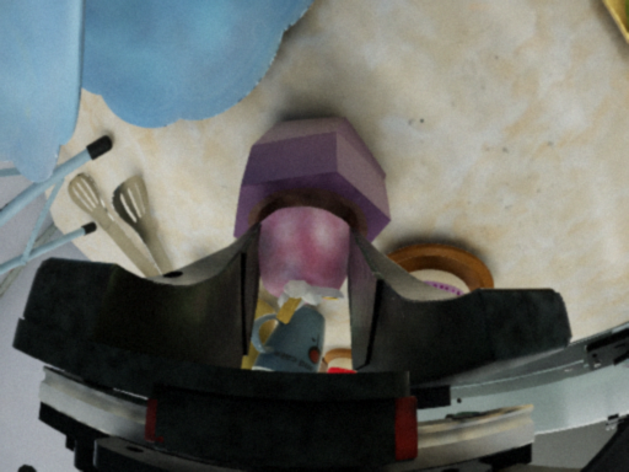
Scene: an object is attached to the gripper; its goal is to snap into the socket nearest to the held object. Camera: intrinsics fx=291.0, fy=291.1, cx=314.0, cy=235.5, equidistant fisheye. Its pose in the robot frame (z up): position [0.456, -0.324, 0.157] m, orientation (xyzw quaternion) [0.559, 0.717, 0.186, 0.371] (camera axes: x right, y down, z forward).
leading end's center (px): (305, 237)
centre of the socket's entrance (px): (307, 229)
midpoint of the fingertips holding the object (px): (305, 222)
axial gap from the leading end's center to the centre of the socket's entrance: 5.9 mm
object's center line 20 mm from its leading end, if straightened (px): (303, 269)
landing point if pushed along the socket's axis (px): (305, 228)
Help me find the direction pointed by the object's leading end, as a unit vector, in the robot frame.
[-0.10, -0.30, -0.95]
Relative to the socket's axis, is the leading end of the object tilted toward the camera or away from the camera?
away
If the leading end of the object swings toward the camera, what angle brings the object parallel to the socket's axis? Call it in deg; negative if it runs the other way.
+2.9
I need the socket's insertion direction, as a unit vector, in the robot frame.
[-0.15, -0.30, -0.94]
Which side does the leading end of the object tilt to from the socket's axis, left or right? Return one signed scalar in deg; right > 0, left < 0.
+0.4
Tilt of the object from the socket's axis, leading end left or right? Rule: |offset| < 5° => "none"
none
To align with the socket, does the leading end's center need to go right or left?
right
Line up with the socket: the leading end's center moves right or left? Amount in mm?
1.1 mm right
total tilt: 3.0°
